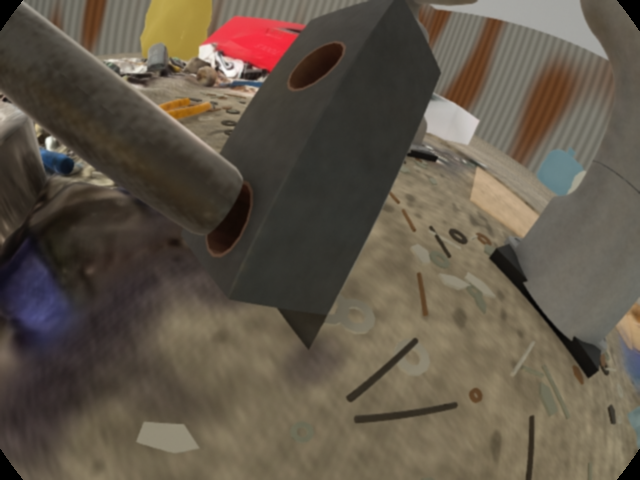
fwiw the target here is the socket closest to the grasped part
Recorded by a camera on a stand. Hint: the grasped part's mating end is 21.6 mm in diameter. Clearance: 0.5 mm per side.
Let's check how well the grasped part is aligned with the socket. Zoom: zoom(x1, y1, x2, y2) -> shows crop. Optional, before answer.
zoom(0, 20, 360, 380)
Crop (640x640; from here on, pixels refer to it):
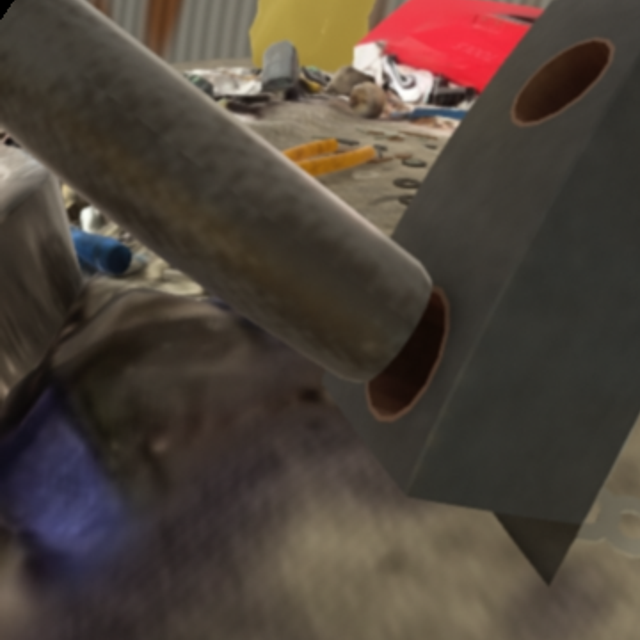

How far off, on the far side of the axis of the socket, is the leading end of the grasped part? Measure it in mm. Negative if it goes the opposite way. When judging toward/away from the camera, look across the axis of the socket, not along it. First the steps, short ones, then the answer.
Leading end at (391, 328), socket at (403, 350)
Gap along the axis ≈ 4.9 mm
Pushed straight in, it lands at (416, 339)
Its miss has a component of 7.4 px toward the camera
Scale that way ≈ 2.74 px/mm
Offset = 7.4 / 2.74 = 2.7 mm
=> -2.7

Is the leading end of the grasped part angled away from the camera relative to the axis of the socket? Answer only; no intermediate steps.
No

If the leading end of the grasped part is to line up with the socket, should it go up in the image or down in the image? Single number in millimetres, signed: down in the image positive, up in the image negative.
2.6

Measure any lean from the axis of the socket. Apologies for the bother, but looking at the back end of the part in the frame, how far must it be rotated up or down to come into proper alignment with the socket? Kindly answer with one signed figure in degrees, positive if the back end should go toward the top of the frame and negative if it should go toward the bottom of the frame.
-10°

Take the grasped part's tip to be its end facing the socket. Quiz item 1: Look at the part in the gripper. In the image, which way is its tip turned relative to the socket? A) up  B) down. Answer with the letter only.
B

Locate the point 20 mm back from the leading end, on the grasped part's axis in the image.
(290, 256)

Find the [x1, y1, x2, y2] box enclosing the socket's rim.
[368, 290, 445, 415]

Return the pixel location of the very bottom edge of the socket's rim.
(377, 413)

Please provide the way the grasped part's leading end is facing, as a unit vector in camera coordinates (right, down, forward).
[0.62, 0.48, 0.62]

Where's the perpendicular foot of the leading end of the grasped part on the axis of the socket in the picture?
(379, 340)
